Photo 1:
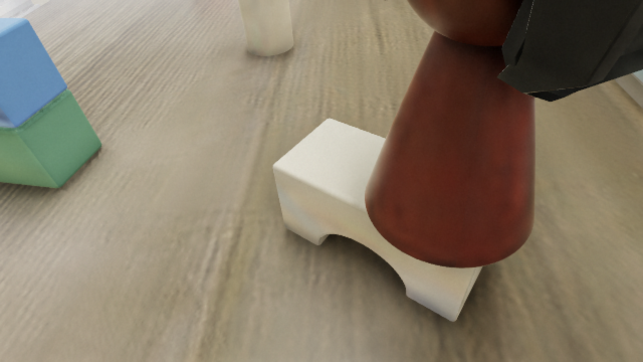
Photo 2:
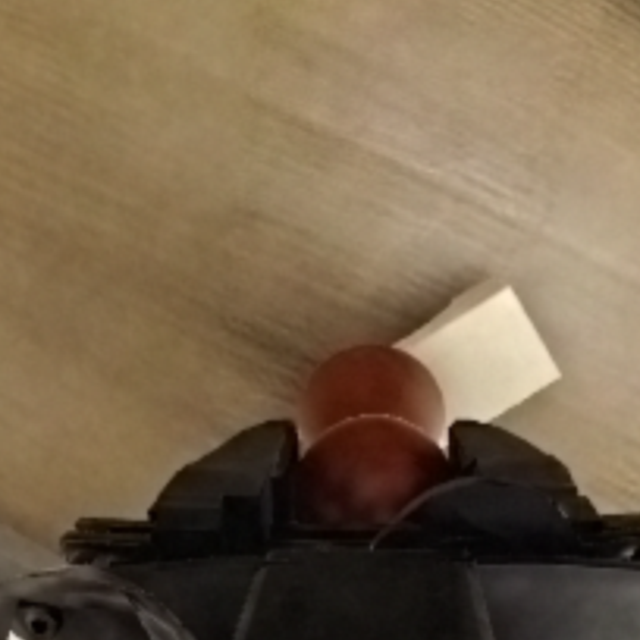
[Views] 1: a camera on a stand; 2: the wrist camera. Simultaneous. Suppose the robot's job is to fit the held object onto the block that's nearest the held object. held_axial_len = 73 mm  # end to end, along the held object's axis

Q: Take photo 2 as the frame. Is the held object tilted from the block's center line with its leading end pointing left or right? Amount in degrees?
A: 1° left
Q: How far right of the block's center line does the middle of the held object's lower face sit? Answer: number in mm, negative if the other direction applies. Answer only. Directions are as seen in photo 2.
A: -18.7
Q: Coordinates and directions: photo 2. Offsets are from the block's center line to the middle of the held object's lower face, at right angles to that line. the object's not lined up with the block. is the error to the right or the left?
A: to the left
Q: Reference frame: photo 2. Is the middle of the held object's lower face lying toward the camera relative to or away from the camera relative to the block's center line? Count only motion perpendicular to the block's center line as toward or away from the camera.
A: away
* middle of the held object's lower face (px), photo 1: (444, 202)
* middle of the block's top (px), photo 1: (387, 174)
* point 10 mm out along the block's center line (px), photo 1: (389, 146)
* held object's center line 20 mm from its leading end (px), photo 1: (459, 137)
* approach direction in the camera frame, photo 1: [0.06, 0.72, 0.69]
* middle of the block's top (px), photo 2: (438, 391)
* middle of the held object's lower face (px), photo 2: (371, 415)
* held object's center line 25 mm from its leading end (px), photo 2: (372, 444)
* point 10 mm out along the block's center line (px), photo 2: (442, 401)
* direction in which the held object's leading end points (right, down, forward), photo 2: [0.10, -0.16, 0.98]
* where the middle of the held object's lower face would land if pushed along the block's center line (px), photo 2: (371, 412)
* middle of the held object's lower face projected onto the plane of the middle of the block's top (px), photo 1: (442, 211)
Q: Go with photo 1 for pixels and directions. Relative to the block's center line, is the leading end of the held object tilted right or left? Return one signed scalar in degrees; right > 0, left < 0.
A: 1
